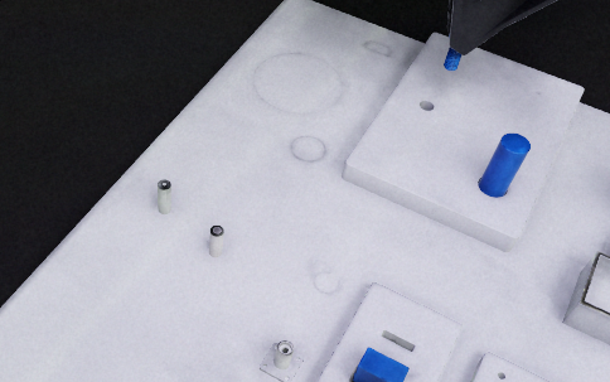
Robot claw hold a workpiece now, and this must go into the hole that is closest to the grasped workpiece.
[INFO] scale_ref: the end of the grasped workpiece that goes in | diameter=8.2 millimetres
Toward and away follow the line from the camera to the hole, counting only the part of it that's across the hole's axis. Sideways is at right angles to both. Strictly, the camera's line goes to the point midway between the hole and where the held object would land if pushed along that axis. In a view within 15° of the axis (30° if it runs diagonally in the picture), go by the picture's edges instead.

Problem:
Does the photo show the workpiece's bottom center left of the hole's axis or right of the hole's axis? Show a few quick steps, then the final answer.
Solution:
Bottom at (450, 66), hole at (426, 105)
Gap along the axis ≈ 31.7 mm
Pushed straight in, it lands at (434, 106)
Its miss has a component of 8.0 px right
Scale that way ≈ 1.61 px/mm
Offset = 8.0 / 1.61 = 5.0 mm
Answer: right
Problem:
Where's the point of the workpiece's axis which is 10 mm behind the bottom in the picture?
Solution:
(454, 53)
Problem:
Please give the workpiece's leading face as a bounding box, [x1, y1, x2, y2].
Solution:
[443, 62, 457, 71]
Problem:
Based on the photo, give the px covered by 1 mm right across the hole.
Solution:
1.6
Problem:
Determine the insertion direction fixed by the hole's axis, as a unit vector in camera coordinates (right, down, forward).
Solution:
[-0.04, 0.59, 0.81]
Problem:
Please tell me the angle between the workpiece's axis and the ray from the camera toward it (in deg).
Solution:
54 deg
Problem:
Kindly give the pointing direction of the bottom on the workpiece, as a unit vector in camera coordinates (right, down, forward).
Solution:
[0.00, 0.60, 0.80]
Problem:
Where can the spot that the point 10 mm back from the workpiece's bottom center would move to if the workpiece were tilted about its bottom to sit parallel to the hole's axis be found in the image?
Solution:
(455, 53)
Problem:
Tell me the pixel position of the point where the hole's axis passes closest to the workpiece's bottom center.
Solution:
(441, 65)
